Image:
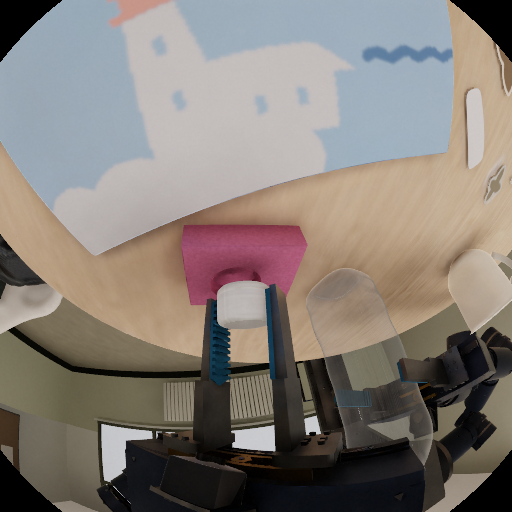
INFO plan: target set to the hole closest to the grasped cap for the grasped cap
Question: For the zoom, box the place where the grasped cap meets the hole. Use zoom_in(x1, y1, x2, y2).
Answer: zoom_in(170, 210, 300, 340)
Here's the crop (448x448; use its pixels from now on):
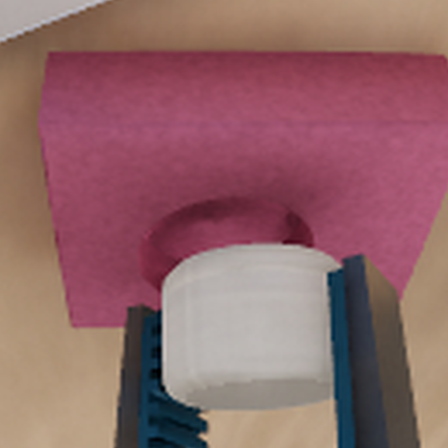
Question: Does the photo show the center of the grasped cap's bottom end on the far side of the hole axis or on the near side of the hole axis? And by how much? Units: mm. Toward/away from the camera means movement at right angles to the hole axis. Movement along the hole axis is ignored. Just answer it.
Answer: near side, 10 mm
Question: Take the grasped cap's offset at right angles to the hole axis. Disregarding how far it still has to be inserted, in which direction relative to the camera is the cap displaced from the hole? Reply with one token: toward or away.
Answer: toward
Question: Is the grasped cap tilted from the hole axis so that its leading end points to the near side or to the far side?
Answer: near side
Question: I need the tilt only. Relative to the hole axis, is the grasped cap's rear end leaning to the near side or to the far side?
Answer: far side
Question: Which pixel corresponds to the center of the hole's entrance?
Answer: (226, 256)
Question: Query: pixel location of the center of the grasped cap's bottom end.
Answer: (255, 274)
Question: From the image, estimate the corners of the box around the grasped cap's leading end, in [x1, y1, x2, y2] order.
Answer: [165, 240, 344, 302]
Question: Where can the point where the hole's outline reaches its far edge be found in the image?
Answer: (233, 303)
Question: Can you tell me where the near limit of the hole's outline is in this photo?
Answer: (217, 198)
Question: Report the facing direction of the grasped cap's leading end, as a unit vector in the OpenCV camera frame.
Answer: [-0.07, -0.87, 0.48]
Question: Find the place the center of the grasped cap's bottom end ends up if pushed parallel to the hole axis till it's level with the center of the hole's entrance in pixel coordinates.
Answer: (247, 220)
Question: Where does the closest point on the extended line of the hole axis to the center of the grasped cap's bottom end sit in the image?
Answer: (232, 309)
